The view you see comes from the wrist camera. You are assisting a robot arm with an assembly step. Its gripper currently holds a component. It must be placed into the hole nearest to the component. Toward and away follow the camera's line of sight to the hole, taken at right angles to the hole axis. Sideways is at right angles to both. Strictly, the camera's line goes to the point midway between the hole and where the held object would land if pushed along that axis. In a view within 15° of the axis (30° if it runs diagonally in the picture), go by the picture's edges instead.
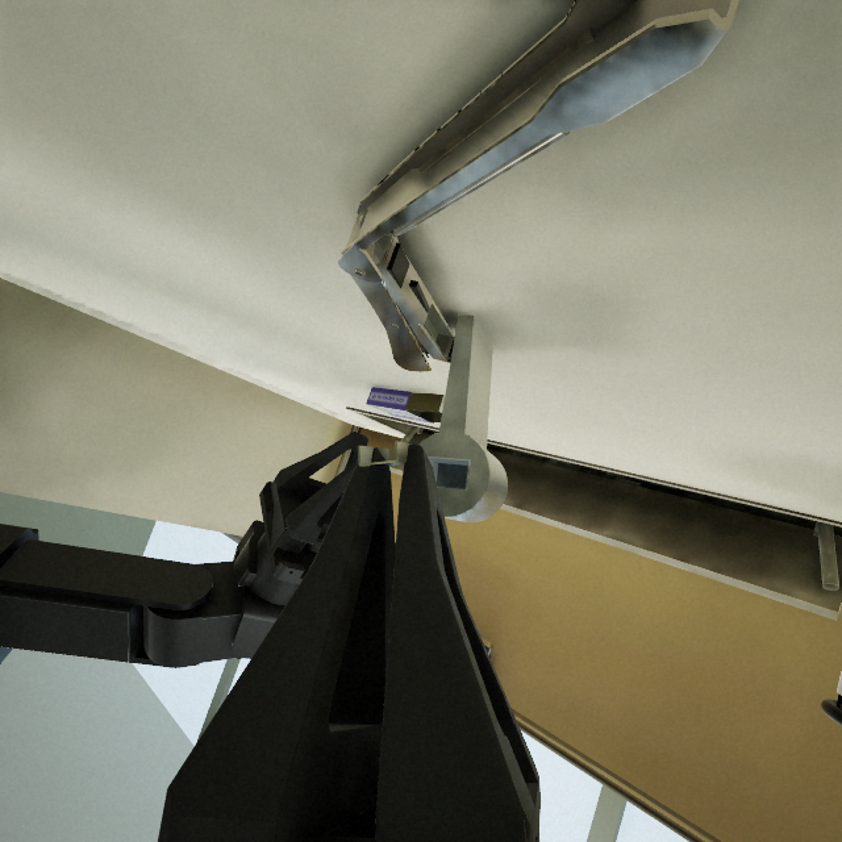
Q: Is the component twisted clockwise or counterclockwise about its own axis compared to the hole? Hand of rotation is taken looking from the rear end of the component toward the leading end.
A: Counterclockwise

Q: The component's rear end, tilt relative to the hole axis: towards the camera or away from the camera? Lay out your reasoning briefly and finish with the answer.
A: If it were straight, the component would be seen about 22° from end-on
It's seen about 13° from end-on
Its rear end leans 22 - 13 = 9° towards the camera, so its leading end points away from the camera
Final answer: Towards

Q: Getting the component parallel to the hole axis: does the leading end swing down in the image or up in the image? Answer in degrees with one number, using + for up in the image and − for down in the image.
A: -5

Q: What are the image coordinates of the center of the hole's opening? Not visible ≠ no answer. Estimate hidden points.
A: (446, 473)

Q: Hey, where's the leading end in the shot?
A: (404, 455)

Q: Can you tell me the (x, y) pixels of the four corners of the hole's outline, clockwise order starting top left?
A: (428, 457), (468, 461), (465, 489), (424, 485)

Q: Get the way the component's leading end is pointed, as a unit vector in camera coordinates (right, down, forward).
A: [0.20, 0.08, 0.98]

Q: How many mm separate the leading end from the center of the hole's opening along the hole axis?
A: 35.6 mm

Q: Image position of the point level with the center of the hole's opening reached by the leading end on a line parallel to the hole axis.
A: (441, 473)

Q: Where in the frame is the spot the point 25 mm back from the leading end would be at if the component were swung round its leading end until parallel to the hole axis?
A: (365, 437)
